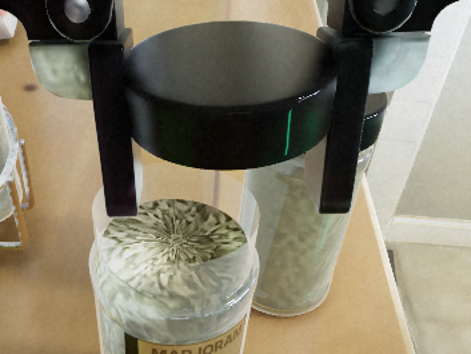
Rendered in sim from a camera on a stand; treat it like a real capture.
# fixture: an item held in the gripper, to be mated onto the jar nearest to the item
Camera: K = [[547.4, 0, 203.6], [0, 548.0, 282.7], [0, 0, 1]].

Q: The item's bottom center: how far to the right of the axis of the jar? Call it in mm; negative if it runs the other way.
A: 10.4

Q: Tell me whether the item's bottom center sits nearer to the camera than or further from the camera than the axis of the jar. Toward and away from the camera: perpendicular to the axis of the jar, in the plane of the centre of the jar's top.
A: Further

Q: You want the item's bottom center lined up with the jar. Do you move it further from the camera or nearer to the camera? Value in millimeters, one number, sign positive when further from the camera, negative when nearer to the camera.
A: -6.2

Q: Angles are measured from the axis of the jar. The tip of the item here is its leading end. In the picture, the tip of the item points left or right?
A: right

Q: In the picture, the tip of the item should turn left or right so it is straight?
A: left

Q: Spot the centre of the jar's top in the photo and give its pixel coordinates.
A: [175, 242]

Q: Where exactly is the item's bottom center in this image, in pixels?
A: [228, 115]

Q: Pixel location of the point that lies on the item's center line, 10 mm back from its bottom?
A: [228, 70]

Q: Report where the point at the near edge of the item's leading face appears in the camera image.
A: [228, 171]

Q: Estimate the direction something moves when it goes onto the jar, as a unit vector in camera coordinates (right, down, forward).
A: [-0.06, 0.71, 0.70]

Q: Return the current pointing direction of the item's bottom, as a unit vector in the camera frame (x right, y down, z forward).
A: [0.04, 0.71, 0.70]

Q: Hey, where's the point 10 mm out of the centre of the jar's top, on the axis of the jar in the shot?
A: [176, 210]

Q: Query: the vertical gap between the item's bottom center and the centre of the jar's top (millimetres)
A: 32.2
